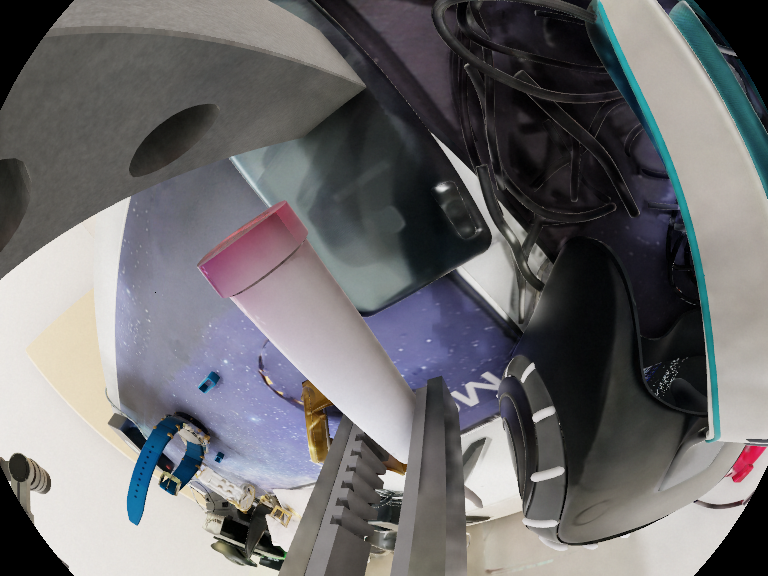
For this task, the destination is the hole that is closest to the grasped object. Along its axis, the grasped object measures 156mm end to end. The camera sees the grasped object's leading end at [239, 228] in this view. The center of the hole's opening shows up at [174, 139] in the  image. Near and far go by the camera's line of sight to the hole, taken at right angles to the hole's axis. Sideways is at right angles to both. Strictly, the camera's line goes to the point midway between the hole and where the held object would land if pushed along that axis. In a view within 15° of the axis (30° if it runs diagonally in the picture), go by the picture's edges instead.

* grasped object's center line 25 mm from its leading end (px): [327, 344]
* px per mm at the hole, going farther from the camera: 2.5
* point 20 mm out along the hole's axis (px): [241, 228]
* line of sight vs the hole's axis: 63 degrees
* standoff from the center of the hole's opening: 20.0 mm
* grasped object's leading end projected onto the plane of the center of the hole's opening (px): [169, 135]

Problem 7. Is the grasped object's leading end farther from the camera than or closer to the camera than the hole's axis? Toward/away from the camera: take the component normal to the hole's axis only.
closer

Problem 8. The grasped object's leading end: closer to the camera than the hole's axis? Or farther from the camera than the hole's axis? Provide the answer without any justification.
closer

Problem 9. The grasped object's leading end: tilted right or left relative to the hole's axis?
right

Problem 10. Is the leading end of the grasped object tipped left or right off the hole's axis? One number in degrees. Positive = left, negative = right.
-4

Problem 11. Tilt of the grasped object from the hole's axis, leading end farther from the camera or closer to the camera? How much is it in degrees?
7 degrees closer
